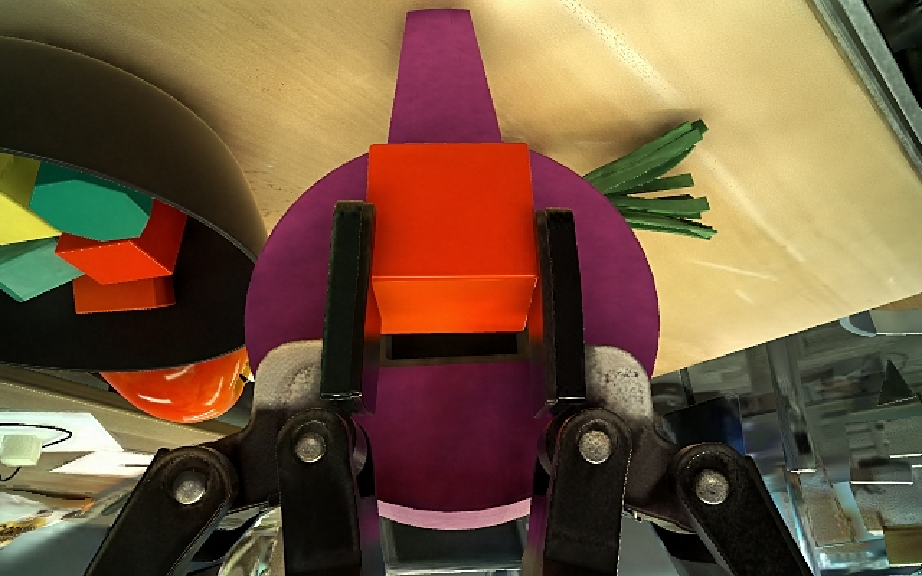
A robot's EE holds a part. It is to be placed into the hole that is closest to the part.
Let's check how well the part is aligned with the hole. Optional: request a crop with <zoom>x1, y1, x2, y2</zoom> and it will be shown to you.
<zoom>280, 140, 560, 420</zoom>
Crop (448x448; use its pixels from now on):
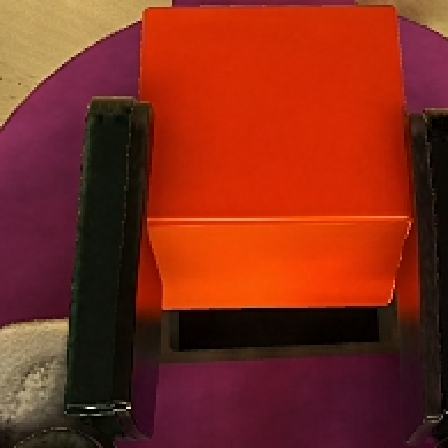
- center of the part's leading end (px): (272, 209)
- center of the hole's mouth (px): (276, 248)
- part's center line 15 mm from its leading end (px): (272, 156)
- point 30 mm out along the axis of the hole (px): (275, 148)
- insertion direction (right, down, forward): [-0.01, 0.46, 0.89]
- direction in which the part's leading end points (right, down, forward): [-0.02, 0.44, 0.90]
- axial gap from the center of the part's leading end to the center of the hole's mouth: 17 mm
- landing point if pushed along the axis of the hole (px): (272, 258)
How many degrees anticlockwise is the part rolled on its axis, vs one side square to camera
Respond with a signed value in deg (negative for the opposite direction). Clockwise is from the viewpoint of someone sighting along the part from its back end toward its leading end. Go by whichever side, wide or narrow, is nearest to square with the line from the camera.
1
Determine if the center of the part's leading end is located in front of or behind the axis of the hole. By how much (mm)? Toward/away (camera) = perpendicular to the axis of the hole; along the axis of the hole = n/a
2 mm in front
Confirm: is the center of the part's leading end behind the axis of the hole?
no
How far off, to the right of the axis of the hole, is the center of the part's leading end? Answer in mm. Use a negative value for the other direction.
-1
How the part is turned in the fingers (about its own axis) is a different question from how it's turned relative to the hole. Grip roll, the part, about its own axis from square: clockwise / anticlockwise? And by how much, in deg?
2° anticlockwise
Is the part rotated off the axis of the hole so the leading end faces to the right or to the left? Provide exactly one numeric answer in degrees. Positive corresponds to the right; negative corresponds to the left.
0
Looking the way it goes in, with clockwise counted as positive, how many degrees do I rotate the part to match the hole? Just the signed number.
-2
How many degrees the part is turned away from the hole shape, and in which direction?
2° clockwise
